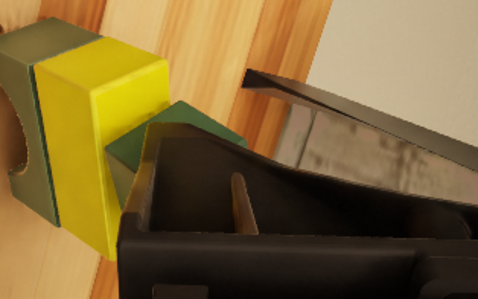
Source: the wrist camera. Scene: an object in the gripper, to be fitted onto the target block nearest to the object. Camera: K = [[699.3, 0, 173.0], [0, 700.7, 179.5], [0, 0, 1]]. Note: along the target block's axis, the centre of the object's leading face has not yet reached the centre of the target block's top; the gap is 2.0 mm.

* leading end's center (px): (150, 158)
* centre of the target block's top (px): (140, 165)
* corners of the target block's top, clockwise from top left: (91, 92), (169, 58), (178, 223), (112, 264)
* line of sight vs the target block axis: 49 deg
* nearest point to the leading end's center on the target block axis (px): (144, 168)
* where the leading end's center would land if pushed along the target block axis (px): (146, 156)

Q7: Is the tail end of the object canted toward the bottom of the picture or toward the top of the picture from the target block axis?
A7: down

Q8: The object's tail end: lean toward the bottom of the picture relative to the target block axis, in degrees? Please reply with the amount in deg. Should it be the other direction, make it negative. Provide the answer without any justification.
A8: 6

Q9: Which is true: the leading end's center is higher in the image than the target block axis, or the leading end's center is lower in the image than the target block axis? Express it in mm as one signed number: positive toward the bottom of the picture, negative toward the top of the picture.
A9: -3.4

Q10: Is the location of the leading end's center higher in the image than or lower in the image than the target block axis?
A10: higher

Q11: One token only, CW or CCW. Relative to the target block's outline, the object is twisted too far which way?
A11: CCW

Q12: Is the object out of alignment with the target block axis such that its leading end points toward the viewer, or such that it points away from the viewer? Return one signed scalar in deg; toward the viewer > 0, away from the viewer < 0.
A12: -1
